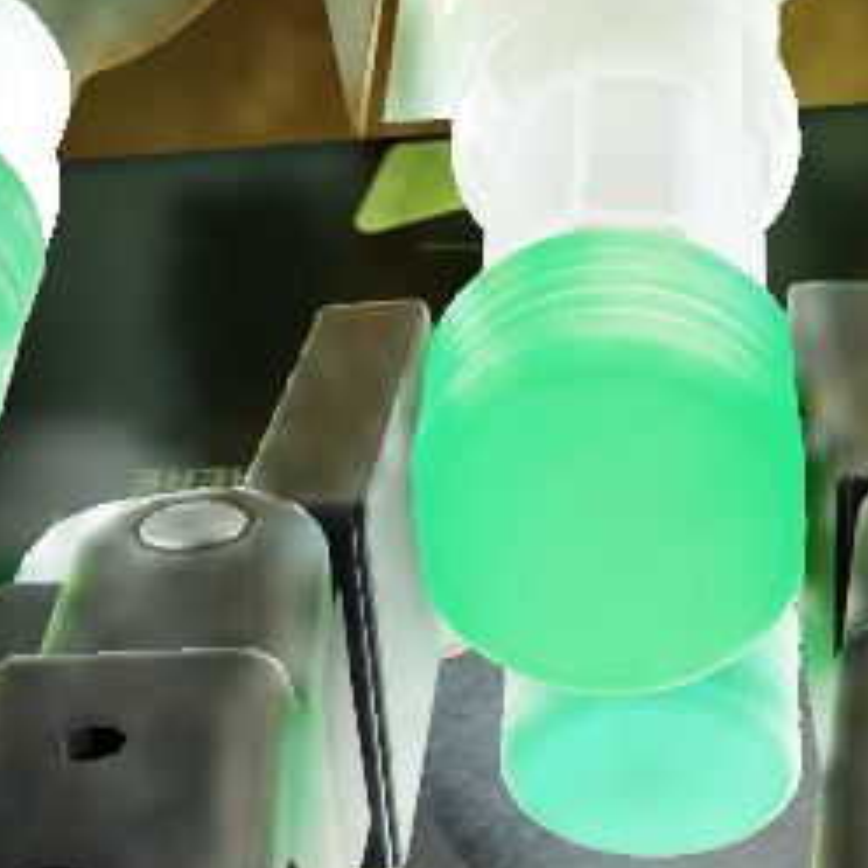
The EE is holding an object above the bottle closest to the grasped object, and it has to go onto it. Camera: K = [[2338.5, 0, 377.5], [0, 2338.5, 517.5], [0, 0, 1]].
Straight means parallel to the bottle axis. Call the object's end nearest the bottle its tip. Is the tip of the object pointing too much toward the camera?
No
